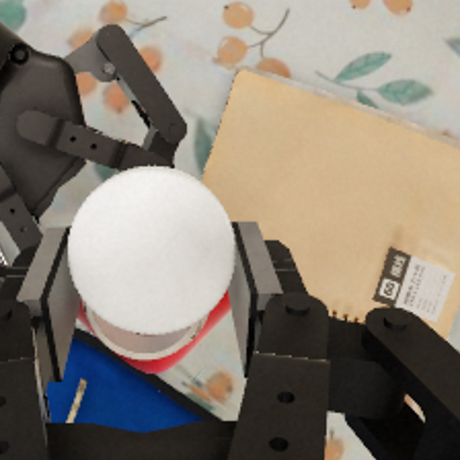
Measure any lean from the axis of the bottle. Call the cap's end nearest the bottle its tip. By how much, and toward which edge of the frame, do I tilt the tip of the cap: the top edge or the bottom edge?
6° toward the bottom edge

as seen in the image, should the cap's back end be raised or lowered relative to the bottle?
it should be raised.

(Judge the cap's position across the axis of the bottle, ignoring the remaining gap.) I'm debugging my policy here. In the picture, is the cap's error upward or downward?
Upward

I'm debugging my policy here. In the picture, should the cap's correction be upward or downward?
Downward

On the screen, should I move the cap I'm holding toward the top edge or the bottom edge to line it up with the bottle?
bottom

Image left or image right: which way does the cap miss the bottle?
Image right
